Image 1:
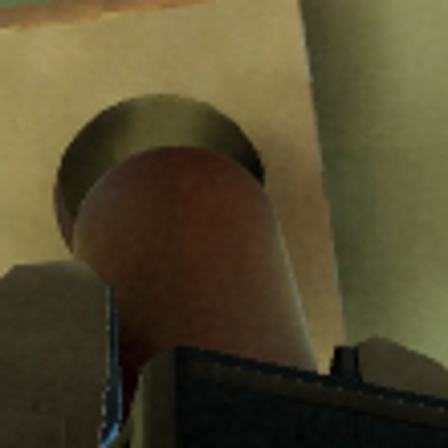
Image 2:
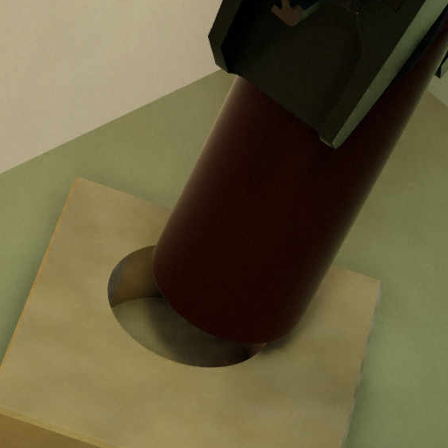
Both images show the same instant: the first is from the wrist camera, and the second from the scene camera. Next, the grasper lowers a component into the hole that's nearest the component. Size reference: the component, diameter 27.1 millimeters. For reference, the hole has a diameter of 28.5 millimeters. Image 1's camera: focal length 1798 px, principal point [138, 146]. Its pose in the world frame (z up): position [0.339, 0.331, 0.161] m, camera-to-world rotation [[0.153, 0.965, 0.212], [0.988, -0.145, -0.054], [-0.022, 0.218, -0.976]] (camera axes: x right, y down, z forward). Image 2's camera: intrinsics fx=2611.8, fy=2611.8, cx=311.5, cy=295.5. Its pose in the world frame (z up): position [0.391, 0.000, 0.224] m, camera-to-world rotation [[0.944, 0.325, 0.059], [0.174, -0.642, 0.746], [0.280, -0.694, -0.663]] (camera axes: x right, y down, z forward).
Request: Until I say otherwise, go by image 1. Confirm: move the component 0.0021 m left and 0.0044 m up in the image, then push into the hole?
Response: Not yet. Tilt the component's tail end 2.2° left and 4.8° up in the image, pivoting on its leading end. Then make that move, and guide it straight in.
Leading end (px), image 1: [176, 242]
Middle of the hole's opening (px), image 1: [161, 199]
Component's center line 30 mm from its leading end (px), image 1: [186, 333]
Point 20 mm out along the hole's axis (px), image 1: [159, 239]
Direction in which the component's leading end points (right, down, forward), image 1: [-0.02, -0.30, 0.95]
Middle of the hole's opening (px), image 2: [191, 304]
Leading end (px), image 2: [227, 285]
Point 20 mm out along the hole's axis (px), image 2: [221, 218]
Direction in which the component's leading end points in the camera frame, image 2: [-0.37, 0.68, 0.64]
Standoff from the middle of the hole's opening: 0.0055 m
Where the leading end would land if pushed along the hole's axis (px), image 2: [219, 308]
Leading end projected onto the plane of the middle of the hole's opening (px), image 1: [176, 231]
